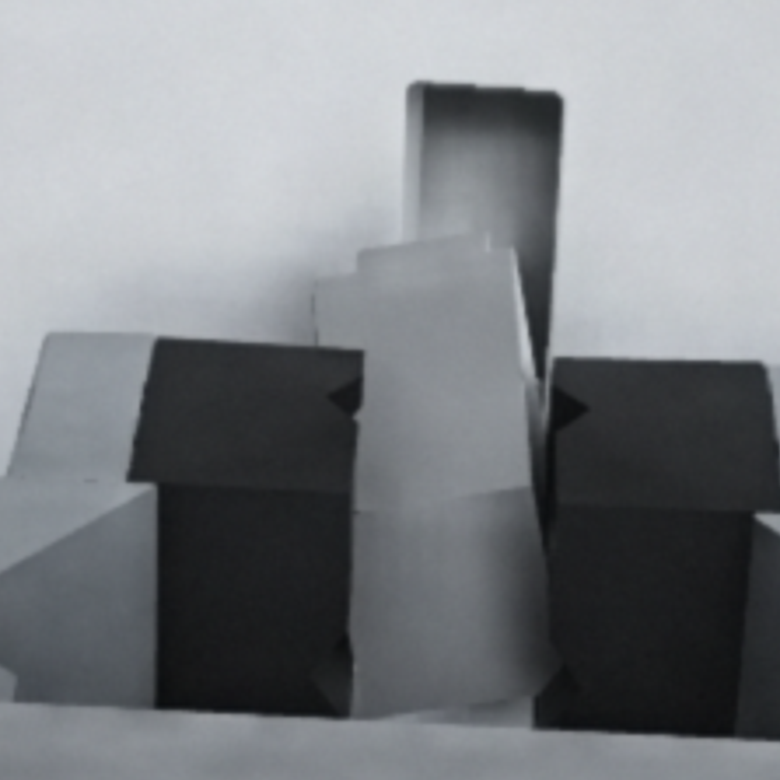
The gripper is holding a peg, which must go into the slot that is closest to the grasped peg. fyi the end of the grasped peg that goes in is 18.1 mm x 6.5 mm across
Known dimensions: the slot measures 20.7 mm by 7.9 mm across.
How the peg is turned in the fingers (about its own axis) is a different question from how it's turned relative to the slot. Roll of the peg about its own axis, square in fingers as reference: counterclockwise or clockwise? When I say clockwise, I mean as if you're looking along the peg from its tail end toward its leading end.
counterclockwise
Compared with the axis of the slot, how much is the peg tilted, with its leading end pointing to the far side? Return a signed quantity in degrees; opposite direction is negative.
9
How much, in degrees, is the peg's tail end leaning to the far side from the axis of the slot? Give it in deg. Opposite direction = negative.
-9
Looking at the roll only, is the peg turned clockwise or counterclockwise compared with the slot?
counterclockwise
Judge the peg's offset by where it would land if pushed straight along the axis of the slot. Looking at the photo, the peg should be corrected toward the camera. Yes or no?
Yes
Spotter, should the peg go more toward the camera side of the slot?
Yes
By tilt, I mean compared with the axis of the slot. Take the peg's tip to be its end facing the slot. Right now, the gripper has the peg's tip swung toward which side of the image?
Left
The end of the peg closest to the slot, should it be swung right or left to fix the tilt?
It should be swung right.
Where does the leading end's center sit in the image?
(452, 412)
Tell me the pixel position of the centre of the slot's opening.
(475, 276)
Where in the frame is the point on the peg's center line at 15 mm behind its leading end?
(450, 517)
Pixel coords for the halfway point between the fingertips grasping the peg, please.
(452, 474)
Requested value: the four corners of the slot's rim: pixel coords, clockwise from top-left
(406, 81), (565, 93), (542, 462), (391, 449)
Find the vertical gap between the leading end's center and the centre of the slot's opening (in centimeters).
0.69 cm
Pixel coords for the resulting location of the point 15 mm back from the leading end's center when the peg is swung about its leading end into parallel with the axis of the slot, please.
(422, 557)
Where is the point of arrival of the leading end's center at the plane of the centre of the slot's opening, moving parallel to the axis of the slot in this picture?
(465, 353)
